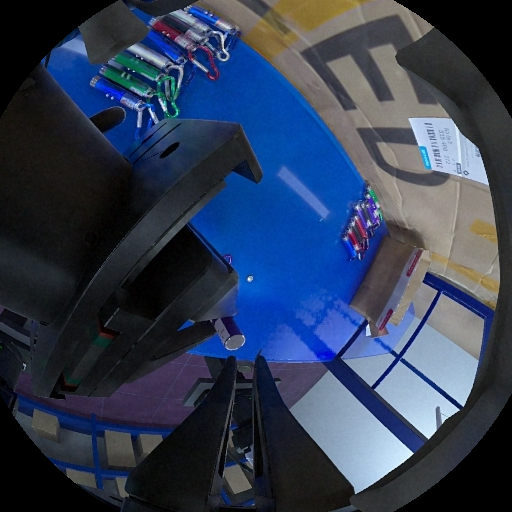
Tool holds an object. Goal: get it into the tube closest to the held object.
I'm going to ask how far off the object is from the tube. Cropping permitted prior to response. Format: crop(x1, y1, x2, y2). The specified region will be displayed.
crop(180, 310, 280, 410)
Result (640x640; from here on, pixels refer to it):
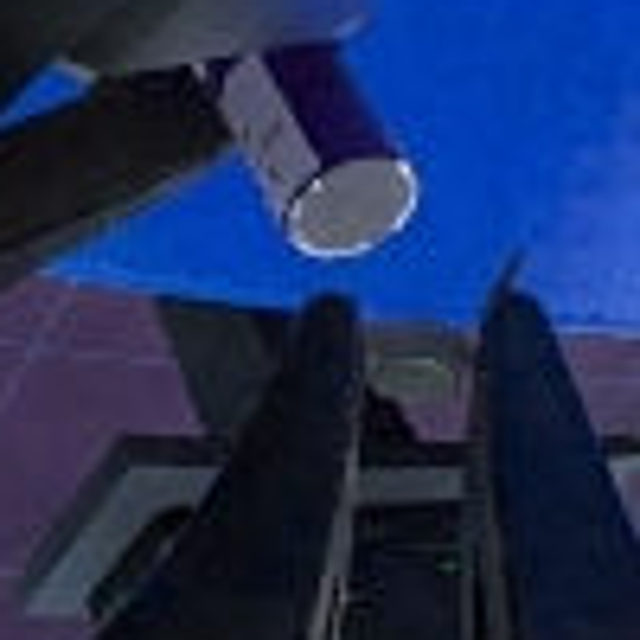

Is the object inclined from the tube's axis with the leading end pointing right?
Yes

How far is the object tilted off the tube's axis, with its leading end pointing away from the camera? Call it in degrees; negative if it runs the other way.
9.4

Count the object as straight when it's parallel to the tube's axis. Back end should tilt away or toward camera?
away

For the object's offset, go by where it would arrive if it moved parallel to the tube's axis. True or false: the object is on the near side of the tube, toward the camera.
False

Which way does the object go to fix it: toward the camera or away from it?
Toward the camera, 3.7 mm.
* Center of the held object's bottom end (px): (417, 347)
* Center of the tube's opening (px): (354, 208)
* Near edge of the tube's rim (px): (335, 173)
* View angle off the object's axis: 54.3°
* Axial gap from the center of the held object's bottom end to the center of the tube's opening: 13.5 mm
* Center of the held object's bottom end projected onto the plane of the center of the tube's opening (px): (354, 236)
